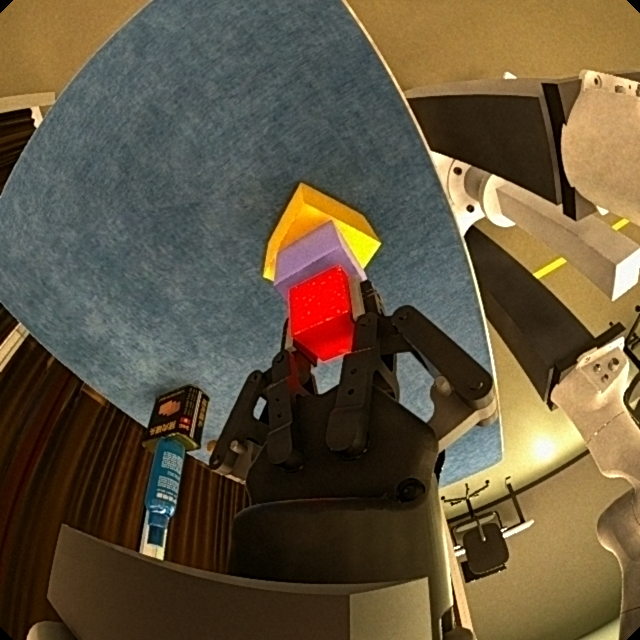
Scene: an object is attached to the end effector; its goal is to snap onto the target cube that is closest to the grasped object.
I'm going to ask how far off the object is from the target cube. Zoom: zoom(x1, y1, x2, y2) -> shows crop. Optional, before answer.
zoom(250, 190, 420, 360)
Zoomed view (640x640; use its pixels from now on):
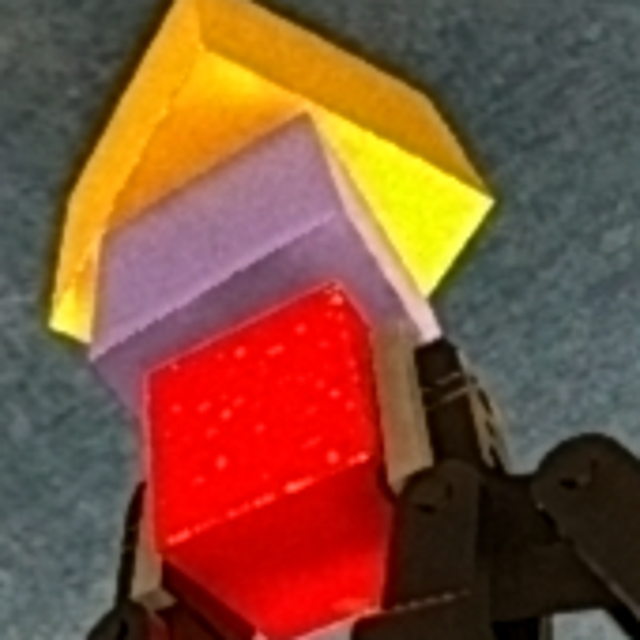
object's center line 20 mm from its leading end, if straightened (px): (305, 461)
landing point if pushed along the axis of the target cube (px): (287, 366)
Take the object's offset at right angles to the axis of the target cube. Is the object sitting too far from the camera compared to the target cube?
No
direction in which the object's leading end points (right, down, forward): [-0.09, -0.78, 0.62]
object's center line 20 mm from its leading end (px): (306, 484)
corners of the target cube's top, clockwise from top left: (84, 361), (344, 206), (479, 423), (243, 547)
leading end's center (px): (292, 389)
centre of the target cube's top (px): (289, 392)
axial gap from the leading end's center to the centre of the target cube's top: 7.3 mm
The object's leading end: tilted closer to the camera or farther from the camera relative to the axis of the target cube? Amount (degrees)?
14° closer
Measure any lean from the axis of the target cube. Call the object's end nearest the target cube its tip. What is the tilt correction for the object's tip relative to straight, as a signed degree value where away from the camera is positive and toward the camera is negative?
+14°
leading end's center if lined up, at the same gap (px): (294, 416)
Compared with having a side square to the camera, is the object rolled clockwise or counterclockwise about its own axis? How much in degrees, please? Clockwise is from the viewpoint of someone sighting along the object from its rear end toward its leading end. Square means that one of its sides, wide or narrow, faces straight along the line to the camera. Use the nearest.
23° counterclockwise
